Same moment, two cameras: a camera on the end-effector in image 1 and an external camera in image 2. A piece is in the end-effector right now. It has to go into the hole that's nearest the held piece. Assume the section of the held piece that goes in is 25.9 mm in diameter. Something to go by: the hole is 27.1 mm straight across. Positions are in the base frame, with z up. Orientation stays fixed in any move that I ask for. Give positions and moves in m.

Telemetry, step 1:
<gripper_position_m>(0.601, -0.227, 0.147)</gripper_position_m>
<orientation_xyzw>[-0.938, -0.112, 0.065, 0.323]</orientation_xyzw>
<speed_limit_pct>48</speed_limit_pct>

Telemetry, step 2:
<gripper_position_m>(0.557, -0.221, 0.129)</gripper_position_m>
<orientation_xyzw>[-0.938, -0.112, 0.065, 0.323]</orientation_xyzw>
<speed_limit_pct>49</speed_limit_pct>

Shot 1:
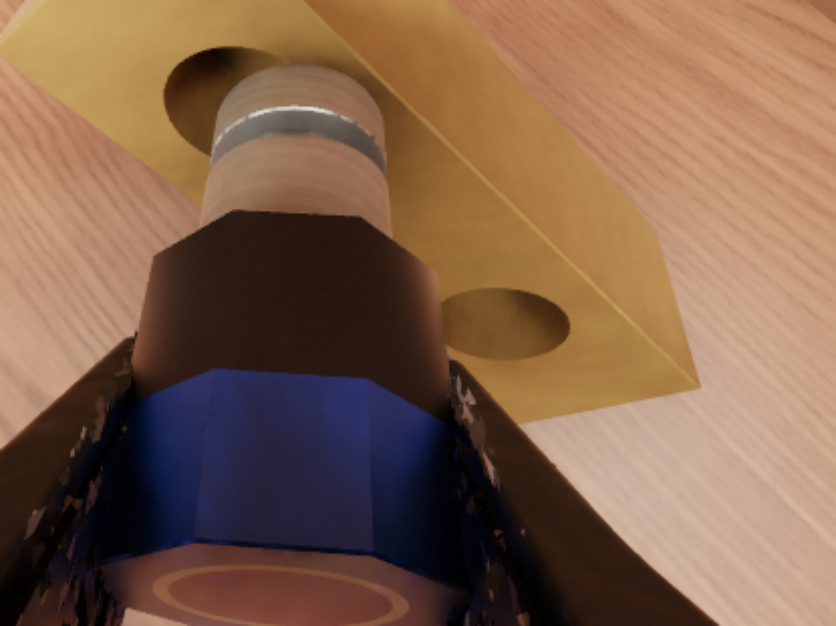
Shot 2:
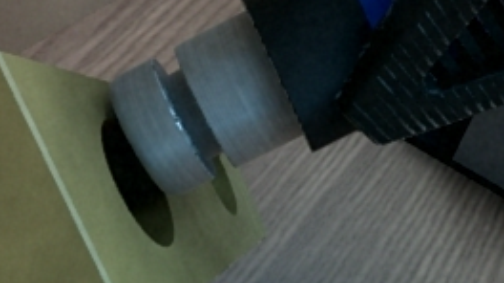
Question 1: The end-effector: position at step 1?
(0.601, -0.227, 0.147)

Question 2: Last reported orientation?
[-0.938, -0.112, 0.065, 0.323]

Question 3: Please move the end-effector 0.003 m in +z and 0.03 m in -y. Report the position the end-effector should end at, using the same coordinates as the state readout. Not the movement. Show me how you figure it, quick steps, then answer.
Now at (0.557, -0.221, 0.129)
Move by (0.000, -0.030, 0.003)
x: 0.557 + 0.000 = 0.557
y: -0.221 - 0.030 = -0.251
z: 0.129 + 0.003 = 0.132
Final answer: (0.557, -0.251, 0.132)
